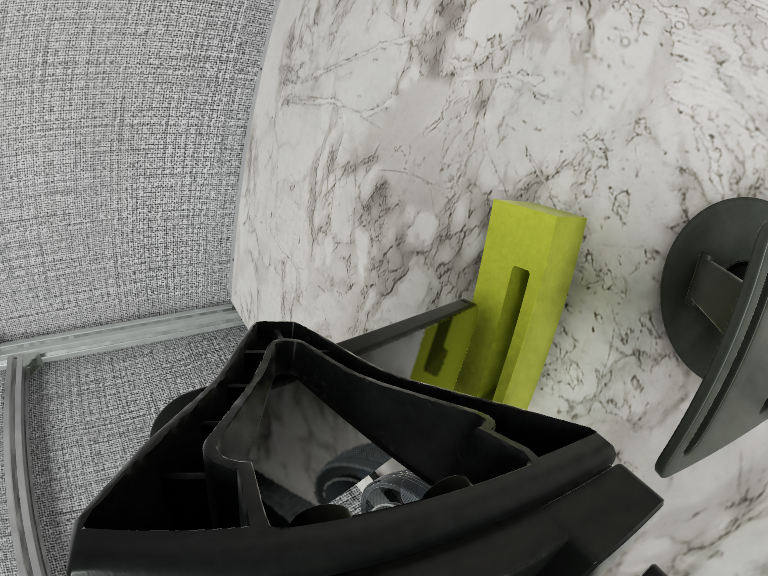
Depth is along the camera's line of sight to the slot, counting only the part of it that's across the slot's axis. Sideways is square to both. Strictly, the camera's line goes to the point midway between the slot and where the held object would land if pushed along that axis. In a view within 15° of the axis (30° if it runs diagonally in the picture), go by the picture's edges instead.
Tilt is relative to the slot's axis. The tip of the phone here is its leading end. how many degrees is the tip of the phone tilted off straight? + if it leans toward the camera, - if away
-10°

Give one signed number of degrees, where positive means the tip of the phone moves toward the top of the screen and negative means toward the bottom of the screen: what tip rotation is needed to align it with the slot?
-5

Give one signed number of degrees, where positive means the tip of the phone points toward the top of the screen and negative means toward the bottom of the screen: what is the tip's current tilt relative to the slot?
5

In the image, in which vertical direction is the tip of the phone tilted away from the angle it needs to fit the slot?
Up

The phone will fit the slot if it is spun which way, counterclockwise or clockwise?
counterclockwise

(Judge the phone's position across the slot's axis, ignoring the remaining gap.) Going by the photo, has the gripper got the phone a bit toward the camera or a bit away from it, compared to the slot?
A bit away from the camera, 27 mm.

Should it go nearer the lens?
Yes

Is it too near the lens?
No
